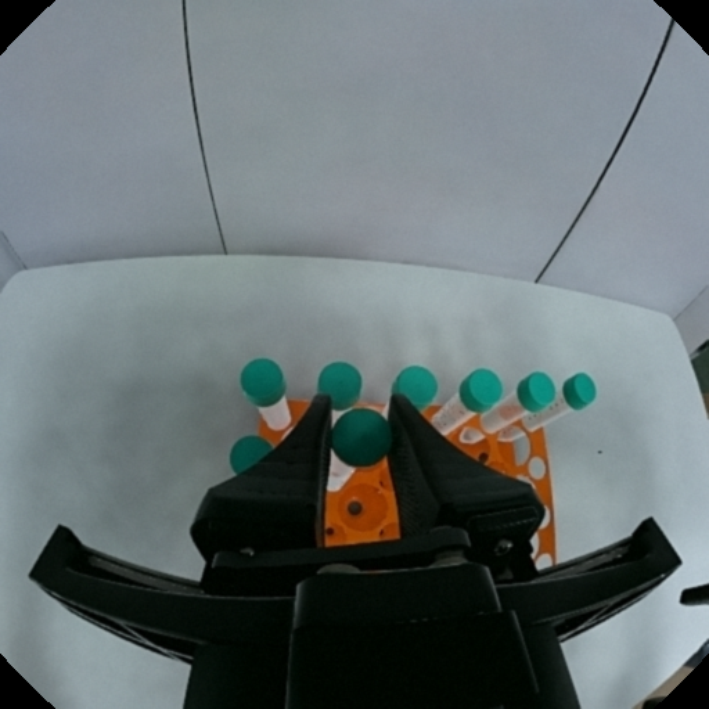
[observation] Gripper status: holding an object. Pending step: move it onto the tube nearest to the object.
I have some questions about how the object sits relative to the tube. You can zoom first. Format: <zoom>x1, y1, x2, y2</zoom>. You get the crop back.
<zoom>300, 370, 440, 510</zoom>
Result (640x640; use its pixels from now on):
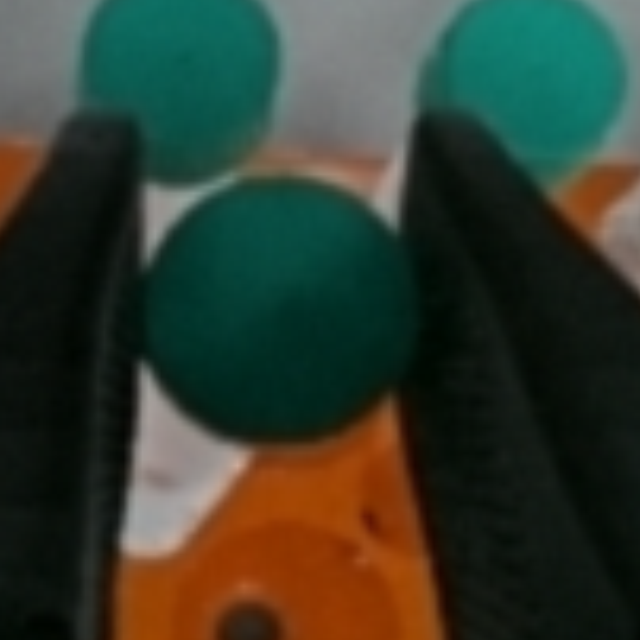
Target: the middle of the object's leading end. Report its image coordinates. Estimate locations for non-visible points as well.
(274, 317)
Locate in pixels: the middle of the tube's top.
(172, 409)
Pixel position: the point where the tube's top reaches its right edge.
(263, 411)
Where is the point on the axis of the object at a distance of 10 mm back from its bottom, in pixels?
(281, 309)
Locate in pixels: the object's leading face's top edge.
(274, 182)
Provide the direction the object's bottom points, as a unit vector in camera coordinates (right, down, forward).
[-0.03, 0.31, 0.95]
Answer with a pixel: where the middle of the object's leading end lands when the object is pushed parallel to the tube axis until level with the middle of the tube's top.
(247, 368)
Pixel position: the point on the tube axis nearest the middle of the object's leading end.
(185, 365)
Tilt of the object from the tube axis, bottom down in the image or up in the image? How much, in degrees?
10 degrees up
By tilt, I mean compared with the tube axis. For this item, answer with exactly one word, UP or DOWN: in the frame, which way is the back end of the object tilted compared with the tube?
DOWN
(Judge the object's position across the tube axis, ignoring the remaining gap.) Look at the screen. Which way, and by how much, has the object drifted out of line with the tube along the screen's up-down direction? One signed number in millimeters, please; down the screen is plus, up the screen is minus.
-4.0 mm
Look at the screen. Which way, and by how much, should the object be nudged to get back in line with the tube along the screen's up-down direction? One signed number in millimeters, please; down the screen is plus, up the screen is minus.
+4.0 mm
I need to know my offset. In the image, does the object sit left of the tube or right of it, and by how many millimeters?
Right of it, 6.9 mm
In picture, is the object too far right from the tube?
Yes
